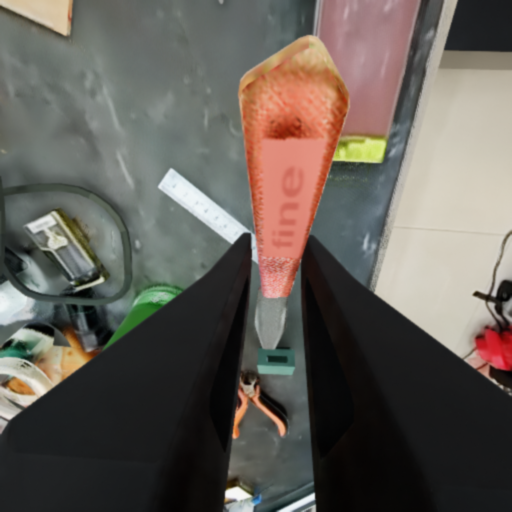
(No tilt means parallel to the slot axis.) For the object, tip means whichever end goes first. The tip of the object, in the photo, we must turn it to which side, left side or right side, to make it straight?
right
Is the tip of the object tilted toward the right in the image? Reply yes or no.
no
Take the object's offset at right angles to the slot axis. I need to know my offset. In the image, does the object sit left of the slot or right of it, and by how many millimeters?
Left of it, 7.2 mm
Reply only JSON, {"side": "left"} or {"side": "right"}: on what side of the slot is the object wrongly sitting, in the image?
{"side": "left"}
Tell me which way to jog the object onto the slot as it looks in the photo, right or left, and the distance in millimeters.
Right, 7.2 millimeters
